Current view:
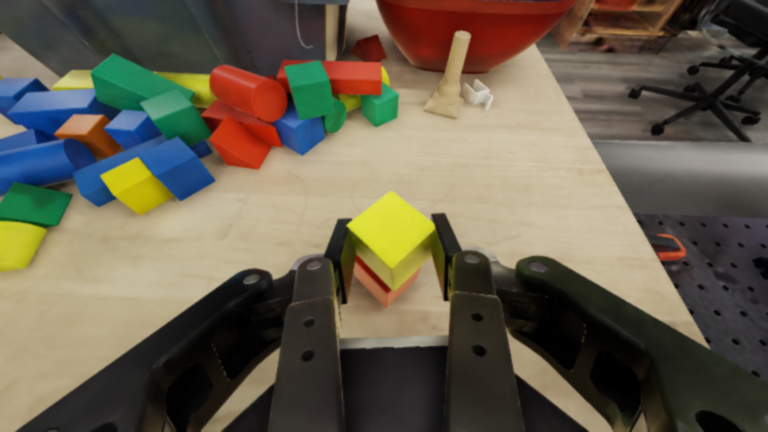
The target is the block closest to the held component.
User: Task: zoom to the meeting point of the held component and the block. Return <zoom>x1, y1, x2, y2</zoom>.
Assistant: <zoom>300, 180, 460, 340</zoom>
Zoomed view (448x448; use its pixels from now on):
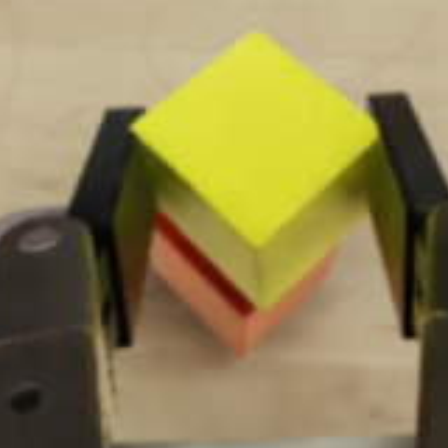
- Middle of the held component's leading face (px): (262, 208)
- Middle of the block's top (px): (245, 215)
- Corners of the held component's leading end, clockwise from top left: (155, 205), (261, 116), (372, 211), (263, 315)
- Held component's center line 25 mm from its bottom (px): (256, 140)
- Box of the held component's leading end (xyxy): [155, 116, 372, 315]
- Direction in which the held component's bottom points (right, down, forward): [0.07, 0.56, 0.83]
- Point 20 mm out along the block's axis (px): (248, 167)
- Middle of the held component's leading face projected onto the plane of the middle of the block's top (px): (260, 225)
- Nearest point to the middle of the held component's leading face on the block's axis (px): (246, 197)
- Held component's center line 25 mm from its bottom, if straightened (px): (269, 141)
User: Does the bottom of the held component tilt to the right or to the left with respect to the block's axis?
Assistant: Right
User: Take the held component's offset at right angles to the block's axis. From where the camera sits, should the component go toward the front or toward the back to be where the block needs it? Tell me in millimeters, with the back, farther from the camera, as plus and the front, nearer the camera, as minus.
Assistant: +1.9 mm
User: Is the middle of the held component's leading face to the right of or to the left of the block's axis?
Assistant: Right
